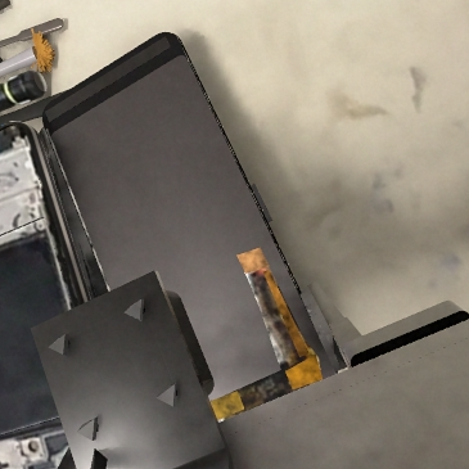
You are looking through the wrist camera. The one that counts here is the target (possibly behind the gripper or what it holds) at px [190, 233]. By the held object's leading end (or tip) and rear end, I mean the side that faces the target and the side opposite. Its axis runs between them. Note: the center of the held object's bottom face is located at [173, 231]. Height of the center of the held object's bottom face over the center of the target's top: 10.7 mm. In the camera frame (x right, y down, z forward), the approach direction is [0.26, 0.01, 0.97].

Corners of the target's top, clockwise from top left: [62, 126], [190, 48], [339, 359], [189, 419]
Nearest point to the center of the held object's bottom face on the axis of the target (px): [182, 232]
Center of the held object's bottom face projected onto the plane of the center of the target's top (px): [182, 232]
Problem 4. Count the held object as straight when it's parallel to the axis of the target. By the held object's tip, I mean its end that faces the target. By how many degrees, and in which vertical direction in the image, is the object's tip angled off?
4° down
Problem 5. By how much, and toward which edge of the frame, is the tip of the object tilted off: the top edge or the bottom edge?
4° toward the bottom edge
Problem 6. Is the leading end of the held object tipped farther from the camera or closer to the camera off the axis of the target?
Closer
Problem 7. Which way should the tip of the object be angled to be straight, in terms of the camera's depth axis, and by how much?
Away from the camera, 2°
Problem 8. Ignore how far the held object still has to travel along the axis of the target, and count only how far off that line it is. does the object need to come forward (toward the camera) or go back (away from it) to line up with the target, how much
forward, 3.6 mm
